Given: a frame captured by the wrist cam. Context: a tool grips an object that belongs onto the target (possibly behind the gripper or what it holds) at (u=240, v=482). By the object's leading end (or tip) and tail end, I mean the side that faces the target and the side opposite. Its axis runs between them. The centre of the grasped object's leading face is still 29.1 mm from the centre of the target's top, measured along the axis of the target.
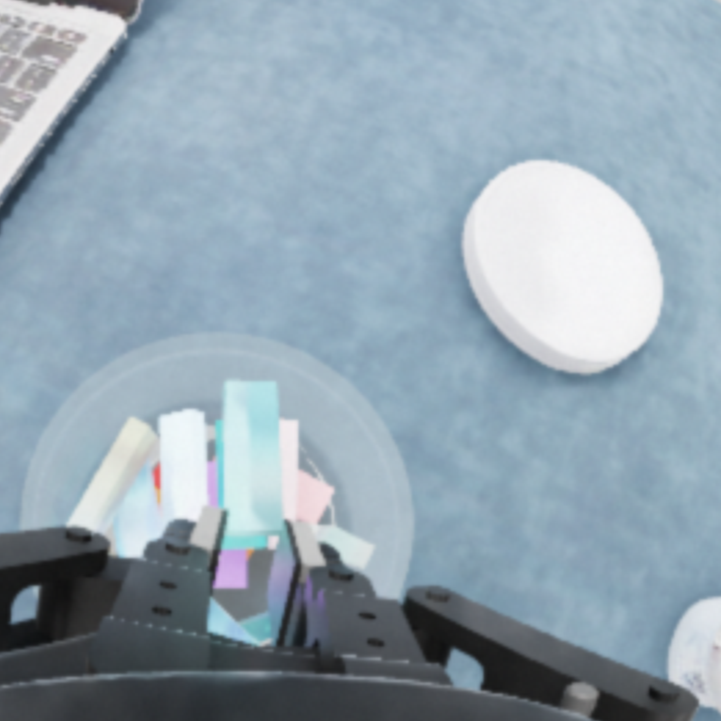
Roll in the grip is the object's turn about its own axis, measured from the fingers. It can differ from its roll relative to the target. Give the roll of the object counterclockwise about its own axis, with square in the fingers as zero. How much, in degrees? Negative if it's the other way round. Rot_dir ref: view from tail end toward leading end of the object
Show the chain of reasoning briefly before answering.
Across its leading end, its midline runs from [223, 461] to [276, 461]
Square in the fingers, that would run from [223, 456] to [276, 466]
So it's rolled about 11° counterclockwise
So: +11

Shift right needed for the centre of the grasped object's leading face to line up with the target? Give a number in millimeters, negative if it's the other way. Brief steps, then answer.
Leading end at [250, 461], target at [240, 482]
Gap along the axis ≈ 29.1 mm
Pushed straight on, it lands at [243, 476]
Its miss has a component of 3.0 px right
Scale that way ≈ 3.17 px/mm
Offset = 3.0 / 3.17 = 0.9 mm
So: -0.9

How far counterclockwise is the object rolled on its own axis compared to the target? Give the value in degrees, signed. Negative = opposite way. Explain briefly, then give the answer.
Across its leading end, its midline runs from [223, 461] to [276, 461]
Matched to the target, that would run from [223, 461] to [276, 460]
So it's rolled about 2° clockwise
So: -2

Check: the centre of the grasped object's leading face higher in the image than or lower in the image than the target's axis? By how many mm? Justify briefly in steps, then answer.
Leading end at [250, 461], target at [240, 482]
Gap along the axis ≈ 29.1 mm
Pushed straight on, it lands at [243, 476]
Its miss has a component of 6.5 px up in the image
Scale that way ≈ 3.09 px/mm
Offset = 6.5 / 3.09 = 2.1 mm
So: 2.1 mm higher

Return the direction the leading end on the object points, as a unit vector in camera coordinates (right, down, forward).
[-0.10, 0.55, 0.83]

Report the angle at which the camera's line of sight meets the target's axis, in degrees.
8

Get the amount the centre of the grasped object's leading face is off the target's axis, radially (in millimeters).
2.3
